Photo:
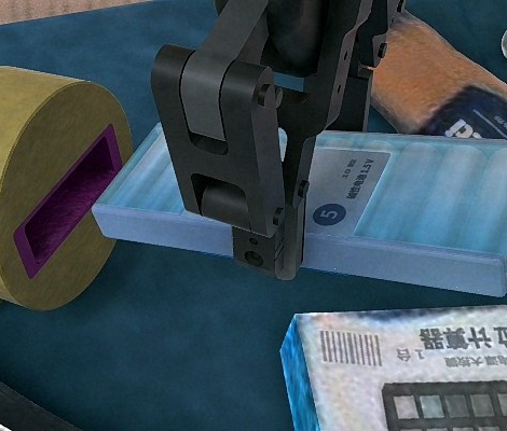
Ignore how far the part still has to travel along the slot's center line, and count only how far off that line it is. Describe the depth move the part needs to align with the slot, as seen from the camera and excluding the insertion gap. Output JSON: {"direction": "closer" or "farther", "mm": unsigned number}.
{"direction": "closer", "mm": 2.2}

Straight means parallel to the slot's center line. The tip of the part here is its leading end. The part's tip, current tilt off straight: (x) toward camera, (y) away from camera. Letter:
y

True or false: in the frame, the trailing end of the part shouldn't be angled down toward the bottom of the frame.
False

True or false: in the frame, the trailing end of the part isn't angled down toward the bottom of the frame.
True

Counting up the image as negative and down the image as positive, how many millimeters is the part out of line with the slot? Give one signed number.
-13.9 mm

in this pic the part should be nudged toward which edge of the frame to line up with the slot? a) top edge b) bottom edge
b

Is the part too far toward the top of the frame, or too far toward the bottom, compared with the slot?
Too far toward the top
